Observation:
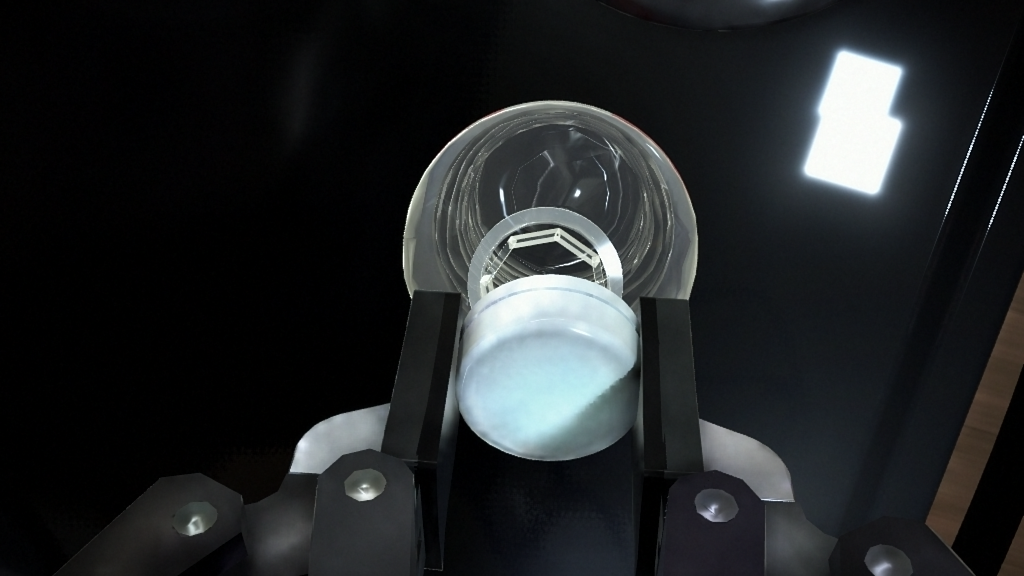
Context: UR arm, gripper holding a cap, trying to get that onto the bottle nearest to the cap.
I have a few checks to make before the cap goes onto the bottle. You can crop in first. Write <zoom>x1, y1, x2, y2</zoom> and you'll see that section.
<zoom>380, 130, 760, 510</zoom>
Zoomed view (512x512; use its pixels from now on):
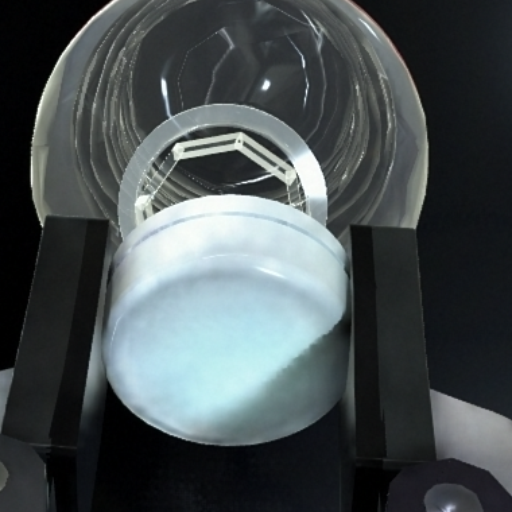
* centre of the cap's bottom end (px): [230, 292]
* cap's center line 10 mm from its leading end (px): [226, 351]
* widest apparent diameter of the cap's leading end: 249 px
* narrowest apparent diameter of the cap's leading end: 192 px
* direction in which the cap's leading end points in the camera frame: [0.08, -0.58, 0.81]
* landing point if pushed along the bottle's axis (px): [237, 246]
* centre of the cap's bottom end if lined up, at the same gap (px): [211, 267]
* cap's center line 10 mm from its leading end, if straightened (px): [227, 314]

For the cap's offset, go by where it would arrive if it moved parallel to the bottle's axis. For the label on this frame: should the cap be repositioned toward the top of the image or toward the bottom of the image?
Top

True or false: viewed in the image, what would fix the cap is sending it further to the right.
False

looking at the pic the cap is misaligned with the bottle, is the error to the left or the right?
to the right

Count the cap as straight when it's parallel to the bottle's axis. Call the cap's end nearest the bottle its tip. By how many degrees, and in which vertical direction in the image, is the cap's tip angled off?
26° up
